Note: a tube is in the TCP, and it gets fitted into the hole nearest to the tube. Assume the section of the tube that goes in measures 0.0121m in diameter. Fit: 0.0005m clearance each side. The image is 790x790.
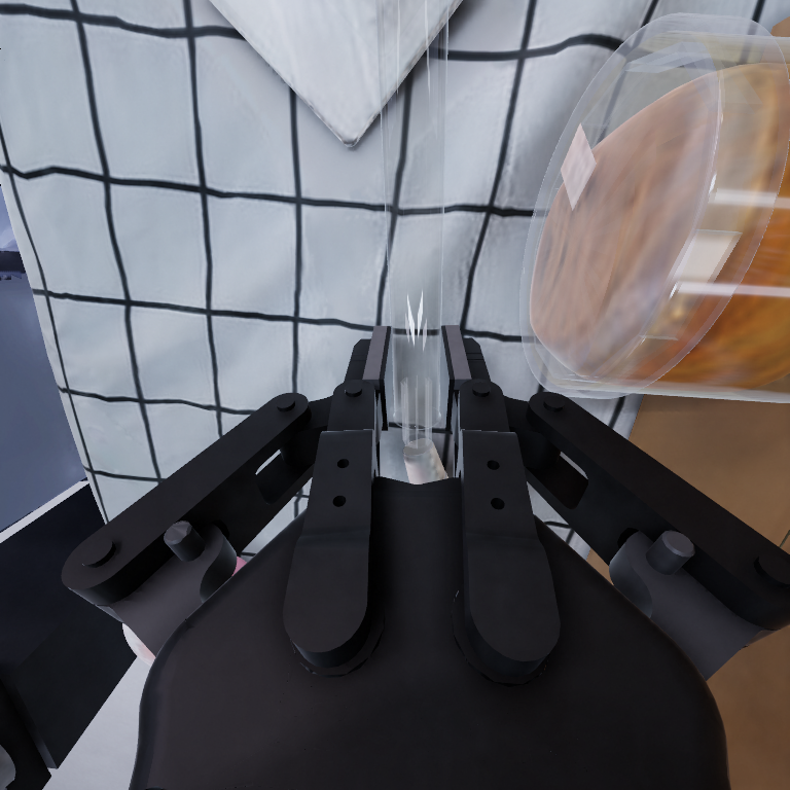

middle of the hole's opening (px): (417, 446)
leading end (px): (417, 440)
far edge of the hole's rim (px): (415, 440)
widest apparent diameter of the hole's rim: 29 px
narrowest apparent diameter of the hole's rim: 14 px
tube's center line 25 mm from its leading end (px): (416, 390)
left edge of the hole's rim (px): (403, 451)
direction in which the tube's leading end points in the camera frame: [0.04, 0.88, 0.46]
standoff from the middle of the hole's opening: 4 mm
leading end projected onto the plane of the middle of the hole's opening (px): (419, 448)
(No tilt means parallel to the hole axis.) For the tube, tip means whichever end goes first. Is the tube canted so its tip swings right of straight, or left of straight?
Left
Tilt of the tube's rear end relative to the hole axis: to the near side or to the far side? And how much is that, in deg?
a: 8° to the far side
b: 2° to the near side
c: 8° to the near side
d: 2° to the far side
c
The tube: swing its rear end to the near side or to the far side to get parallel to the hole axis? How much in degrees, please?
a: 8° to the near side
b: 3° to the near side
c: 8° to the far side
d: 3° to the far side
c
